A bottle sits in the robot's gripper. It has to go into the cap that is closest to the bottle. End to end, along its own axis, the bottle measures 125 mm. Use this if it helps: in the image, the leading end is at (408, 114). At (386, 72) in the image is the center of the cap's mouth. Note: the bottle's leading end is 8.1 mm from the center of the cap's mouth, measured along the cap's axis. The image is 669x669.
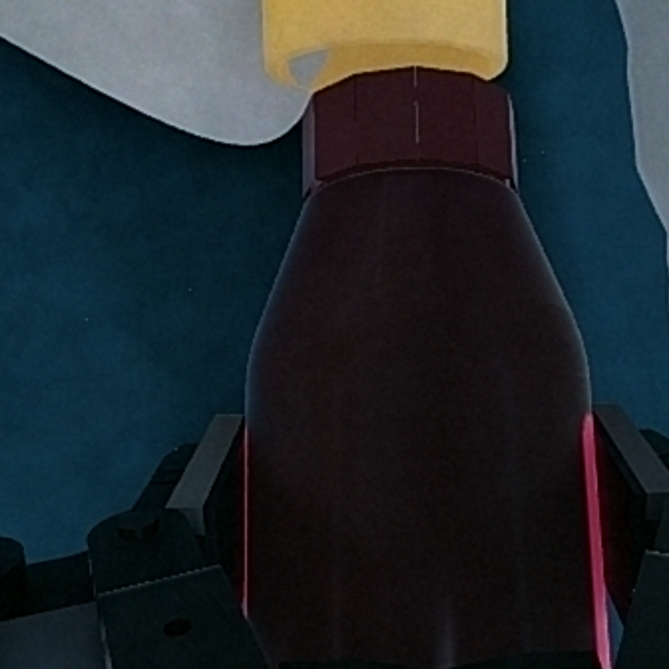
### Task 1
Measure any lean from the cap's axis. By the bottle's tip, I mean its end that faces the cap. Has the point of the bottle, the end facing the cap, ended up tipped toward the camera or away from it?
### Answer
Away from it
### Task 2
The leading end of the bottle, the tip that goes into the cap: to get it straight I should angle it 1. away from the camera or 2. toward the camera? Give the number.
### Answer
2
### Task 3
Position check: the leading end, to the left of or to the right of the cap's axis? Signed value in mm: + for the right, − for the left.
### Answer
+3.7
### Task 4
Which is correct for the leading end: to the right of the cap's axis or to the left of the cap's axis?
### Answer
Right
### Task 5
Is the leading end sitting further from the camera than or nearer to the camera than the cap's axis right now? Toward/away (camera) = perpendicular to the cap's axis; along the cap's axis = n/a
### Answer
Nearer
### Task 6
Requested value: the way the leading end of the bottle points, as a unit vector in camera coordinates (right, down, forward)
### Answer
[-0.03, -0.98, 0.19]
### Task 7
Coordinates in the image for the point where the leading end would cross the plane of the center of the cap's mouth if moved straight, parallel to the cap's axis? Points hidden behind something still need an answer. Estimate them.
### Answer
(407, 68)
